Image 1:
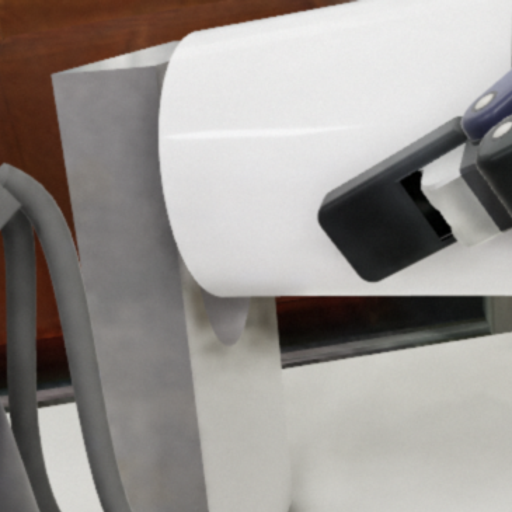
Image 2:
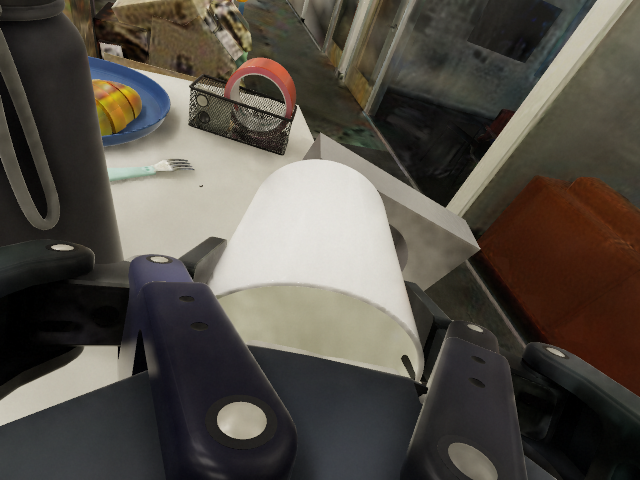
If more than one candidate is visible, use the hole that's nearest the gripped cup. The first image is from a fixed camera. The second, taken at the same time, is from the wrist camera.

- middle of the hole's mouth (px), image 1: (225,224)
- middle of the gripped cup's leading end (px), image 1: (211,167)
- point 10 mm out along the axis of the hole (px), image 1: (259,222)
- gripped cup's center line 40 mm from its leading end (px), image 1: (364,153)
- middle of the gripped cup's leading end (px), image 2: (318,220)
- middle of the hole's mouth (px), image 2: (347,261)
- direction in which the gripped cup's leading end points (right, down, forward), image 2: [0.07, -0.60, 0.79]
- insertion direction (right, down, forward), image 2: [0.00, -0.68, 0.73]
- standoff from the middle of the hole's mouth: 6 mm
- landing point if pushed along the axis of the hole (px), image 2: (318,213)
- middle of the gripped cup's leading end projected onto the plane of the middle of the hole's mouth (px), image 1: (187,169)

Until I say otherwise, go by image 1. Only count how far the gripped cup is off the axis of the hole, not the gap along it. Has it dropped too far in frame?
No

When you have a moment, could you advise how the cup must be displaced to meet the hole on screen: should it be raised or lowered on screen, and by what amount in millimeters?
Lowered, 15 mm

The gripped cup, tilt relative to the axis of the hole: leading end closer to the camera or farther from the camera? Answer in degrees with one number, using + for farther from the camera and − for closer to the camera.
7

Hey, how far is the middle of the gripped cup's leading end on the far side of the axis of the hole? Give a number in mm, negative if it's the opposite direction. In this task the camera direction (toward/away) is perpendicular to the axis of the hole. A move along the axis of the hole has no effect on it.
-37

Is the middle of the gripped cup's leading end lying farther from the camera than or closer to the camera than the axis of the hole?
closer

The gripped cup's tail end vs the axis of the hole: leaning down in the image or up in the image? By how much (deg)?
up, 1°

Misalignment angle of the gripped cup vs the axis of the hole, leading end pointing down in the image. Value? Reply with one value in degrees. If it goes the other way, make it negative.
1

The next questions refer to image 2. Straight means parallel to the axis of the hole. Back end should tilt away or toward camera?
away

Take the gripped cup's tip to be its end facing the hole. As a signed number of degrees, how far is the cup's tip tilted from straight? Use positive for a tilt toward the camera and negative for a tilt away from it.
-6°
